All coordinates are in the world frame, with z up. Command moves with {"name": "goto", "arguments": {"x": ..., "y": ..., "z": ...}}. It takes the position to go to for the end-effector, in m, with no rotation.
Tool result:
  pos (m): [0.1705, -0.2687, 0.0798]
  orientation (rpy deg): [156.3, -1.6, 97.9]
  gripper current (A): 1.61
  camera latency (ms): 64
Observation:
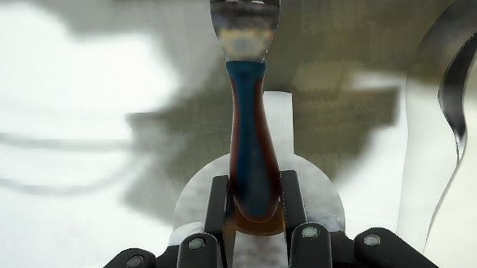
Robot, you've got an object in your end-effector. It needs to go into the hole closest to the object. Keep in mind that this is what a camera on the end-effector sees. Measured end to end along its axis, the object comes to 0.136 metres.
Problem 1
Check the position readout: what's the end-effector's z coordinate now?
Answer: 0.0798 m
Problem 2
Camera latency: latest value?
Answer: 64 ms
